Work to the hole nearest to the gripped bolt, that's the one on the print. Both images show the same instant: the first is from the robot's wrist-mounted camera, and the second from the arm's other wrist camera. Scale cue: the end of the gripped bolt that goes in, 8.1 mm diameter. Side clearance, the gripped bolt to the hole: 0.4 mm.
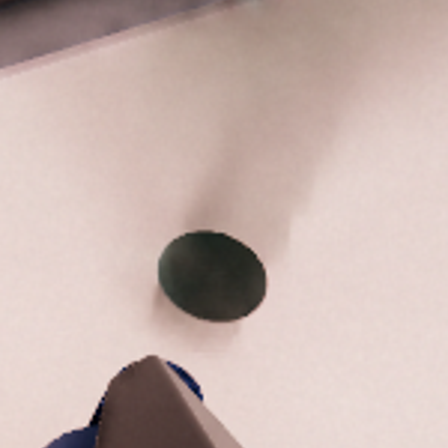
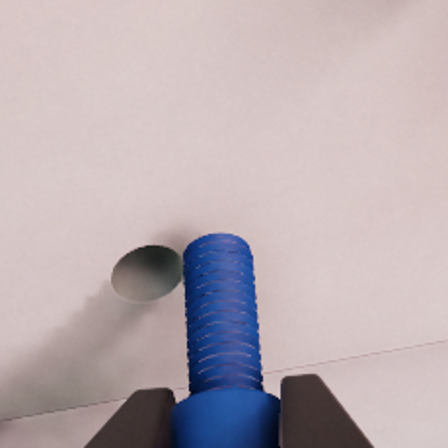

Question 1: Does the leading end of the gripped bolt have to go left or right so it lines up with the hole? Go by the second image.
Left
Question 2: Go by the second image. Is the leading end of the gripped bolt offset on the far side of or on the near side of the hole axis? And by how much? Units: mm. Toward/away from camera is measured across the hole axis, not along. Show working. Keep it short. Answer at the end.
The second image: leading end at (217, 254), hole at (147, 275)
The first image: leading end at (155, 402), hole at (211, 277)
Let g be the gap along the axis, d the offset away from the second image's camera, and s the offset to the right in the second image
s ≈ 8.7 mm
In the second image it looks 0.3 mm out along the axis: 0.68 g + 0.73 d - 0.04 s = 0.3
In the first image it looks 11.3 mm out along the axis: 0.62 g - 0.41 d + 0.67 s = 11.3
Solving: g = 5.8 mm, d = -4.5 mm
Final answer: 4.5 mm to the near side
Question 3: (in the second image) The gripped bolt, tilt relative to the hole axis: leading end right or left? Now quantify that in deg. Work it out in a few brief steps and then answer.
Leading end at (217, 254)
20 mm back along its center line: (227, 410)
If it were straight, that would be at (272, 378)
The difference has a component of 52.9 px left
At about 9.63 px/mm, that's 52.9 / 9.63 = 5.5 mm
Its rear end leans asin(5.5 / 20) = 16° that way, so its leading end points right
Final answer: 16 degrees right
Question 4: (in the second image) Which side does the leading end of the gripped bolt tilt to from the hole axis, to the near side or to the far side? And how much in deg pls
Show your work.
If it were straight, the gripped bolt would be seen about 43° from end-on
It's seen about 55° from end-on
Its rear end leans 55 - 43 = 12° to the far side, so its leading end points to the near side
Final answer: 12 degrees to the near side
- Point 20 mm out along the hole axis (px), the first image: (151, 435)
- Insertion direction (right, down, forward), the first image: [0.23, -0.41, 0.88]
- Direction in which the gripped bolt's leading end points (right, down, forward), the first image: [0.15, -0.10, 0.98]
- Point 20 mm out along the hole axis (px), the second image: (189, 393)
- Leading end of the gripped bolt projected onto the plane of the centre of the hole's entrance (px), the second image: (204, 223)
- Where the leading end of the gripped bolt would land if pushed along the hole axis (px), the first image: (172, 358)
